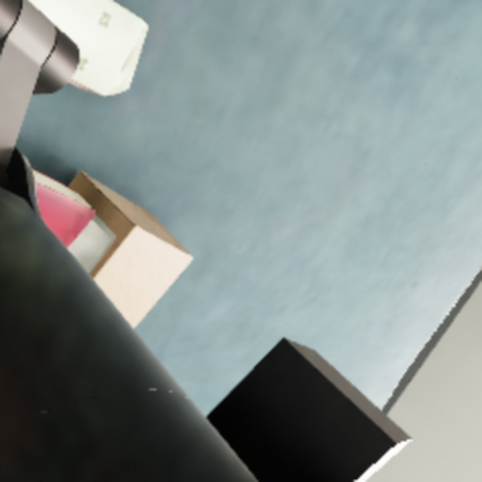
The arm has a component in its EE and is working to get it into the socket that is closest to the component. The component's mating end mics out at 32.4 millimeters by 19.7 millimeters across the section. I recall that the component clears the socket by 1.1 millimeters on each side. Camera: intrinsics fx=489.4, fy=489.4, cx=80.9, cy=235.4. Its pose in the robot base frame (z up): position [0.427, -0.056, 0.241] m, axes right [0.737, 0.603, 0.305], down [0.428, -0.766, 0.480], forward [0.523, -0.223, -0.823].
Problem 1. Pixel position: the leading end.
[69, 225]
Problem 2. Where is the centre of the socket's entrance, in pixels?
[82, 253]
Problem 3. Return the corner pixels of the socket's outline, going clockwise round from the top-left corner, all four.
[91, 218], [111, 240], [72, 289], [54, 265]
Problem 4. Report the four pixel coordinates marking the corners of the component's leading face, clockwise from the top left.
[79, 193], [97, 212], [59, 258], [43, 237]
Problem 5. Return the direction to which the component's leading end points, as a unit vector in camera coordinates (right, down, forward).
[0.60, 0.27, 0.75]
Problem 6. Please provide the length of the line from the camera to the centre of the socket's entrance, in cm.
26.7 cm
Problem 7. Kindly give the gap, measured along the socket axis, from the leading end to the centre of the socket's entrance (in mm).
9.8 mm
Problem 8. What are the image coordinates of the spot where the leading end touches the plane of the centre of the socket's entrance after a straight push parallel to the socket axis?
[81, 231]
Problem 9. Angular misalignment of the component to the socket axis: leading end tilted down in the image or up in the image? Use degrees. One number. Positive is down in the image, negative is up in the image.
-1
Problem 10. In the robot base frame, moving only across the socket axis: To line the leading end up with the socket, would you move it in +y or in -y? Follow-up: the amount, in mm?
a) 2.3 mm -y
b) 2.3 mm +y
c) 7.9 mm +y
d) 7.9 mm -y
d
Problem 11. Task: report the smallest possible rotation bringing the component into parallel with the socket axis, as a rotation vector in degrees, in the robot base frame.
[0, -4, 1]
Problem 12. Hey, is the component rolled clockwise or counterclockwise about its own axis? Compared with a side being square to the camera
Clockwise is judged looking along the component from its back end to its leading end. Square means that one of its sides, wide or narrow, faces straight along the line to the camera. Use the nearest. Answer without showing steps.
clockwise
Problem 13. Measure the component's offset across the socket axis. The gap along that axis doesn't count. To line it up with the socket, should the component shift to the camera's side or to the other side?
the camera's side
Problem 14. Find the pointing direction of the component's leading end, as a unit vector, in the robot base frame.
[0.95, -0.01, -0.30]
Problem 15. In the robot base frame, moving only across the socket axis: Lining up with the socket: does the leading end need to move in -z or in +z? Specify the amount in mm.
+z, 10.5 mm
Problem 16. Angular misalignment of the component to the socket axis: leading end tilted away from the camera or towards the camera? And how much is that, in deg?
away, 4 deg
